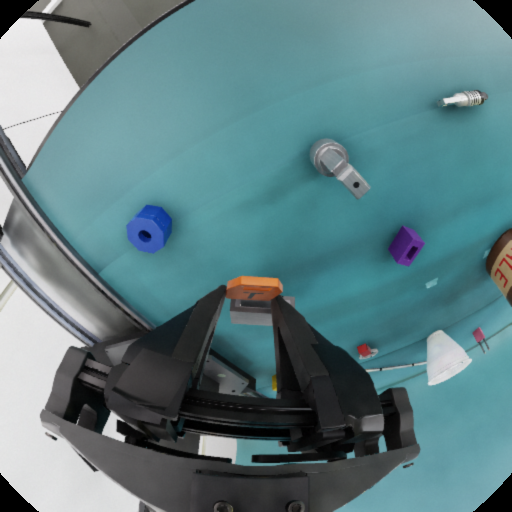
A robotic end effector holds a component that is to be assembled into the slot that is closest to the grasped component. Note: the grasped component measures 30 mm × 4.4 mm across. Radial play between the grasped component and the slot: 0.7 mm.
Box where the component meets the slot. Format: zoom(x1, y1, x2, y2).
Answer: zoom(190, 220, 320, 350)
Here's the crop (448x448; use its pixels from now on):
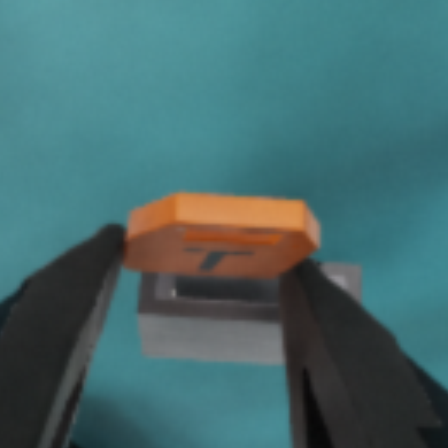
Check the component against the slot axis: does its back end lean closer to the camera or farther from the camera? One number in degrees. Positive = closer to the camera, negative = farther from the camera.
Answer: 7
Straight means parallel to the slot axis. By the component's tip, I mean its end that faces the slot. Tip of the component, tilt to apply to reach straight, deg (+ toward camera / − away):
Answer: 7°
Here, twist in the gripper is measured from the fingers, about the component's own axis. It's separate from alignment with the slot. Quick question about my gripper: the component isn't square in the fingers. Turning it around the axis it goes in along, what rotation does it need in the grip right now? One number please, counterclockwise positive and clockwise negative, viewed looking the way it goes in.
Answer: -6°
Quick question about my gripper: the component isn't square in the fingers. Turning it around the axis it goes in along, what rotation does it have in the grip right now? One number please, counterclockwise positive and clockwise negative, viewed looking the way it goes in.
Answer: 6°
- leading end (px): (199, 264)
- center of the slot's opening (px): (252, 288)
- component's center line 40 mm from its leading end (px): (232, 223)
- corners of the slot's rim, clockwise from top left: (175, 269), (328, 278), (328, 305), (173, 297)
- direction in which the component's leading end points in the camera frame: [-0.15, 0.32, 0.93]
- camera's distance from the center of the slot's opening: 16.2 cm
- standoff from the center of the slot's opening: 4.6 mm
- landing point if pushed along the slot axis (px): (198, 270)
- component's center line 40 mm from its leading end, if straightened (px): (211, 186)
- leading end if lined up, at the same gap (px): (254, 282)
